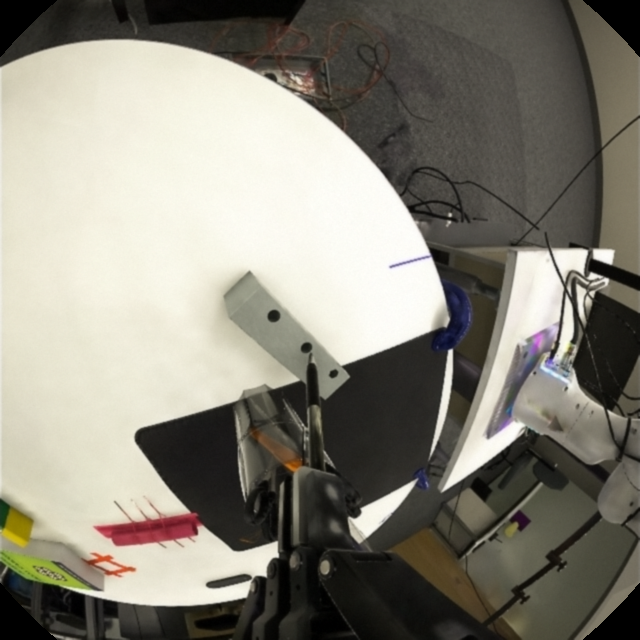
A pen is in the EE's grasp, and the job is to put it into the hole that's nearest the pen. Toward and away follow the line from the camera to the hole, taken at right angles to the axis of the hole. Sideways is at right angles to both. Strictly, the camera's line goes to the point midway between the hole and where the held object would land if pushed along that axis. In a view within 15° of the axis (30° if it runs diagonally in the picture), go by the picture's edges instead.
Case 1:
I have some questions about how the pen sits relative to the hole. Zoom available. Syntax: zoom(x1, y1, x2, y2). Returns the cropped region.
zoom(280, 320, 380, 420)
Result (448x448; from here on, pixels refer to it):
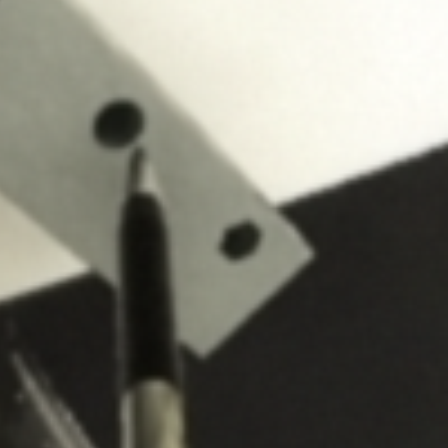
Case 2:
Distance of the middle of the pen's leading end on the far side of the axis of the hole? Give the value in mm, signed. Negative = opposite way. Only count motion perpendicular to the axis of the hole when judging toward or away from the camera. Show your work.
Leading end at x=139, y=149, hole at x=118, y=125
Gap along the axis ≈ 4.9 mm
Pushed straight in, it lands at x=129, y=137
Its miss has a component of 16.7 px further from the camera
Scale that way ≈ 4.5 px/mm
Offset = 16.7 / 4.5 = 3.7 mm
Answer: +3.7
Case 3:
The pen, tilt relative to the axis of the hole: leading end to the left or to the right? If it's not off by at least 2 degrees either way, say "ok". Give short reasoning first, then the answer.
Leading end at x=139, y=149
50 mm back along its center line: x=147, y=320
If it were straight, that would be at x=257, y=301
The difference has a component of 96.8 px to the left
At about 6.71 px/mm, that's 96.8 / 6.71 = 14.4 mm
Its back end leans asin(14.4 / 50) = 17° that way, so its leading end points to the right
Answer: right
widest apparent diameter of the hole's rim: 55 px
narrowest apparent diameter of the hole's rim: 45 px
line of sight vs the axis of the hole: 34 degrees
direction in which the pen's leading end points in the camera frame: [-0.05, -0.40, 0.91]
